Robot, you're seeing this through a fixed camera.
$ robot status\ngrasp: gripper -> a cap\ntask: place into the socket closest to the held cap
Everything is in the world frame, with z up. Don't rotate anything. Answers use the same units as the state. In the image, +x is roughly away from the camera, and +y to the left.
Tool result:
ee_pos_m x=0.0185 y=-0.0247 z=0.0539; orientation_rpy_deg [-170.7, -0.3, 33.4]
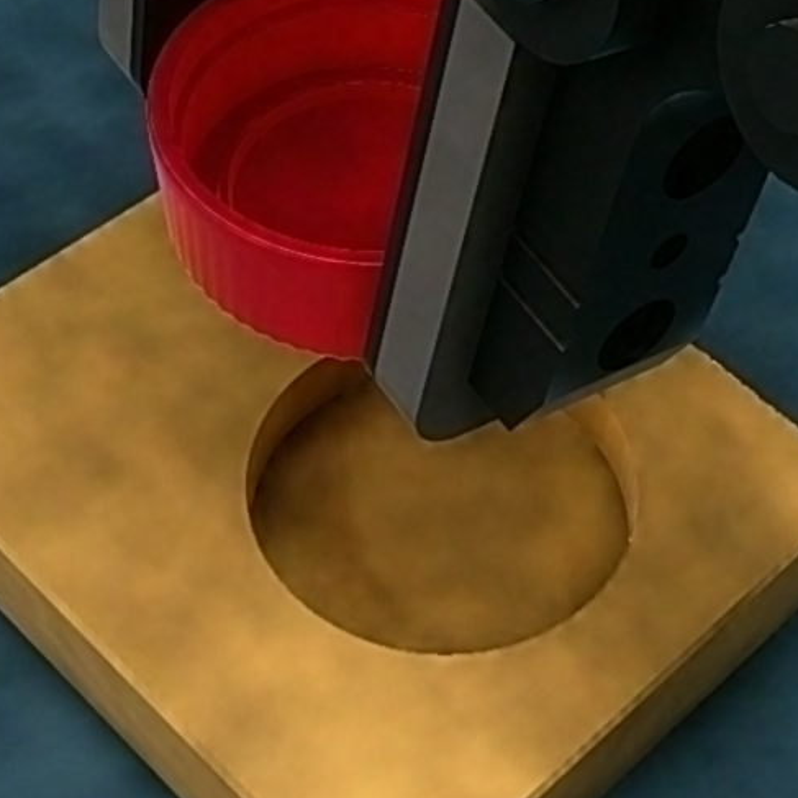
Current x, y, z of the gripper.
x=0.0185 y=-0.0247 z=0.0539
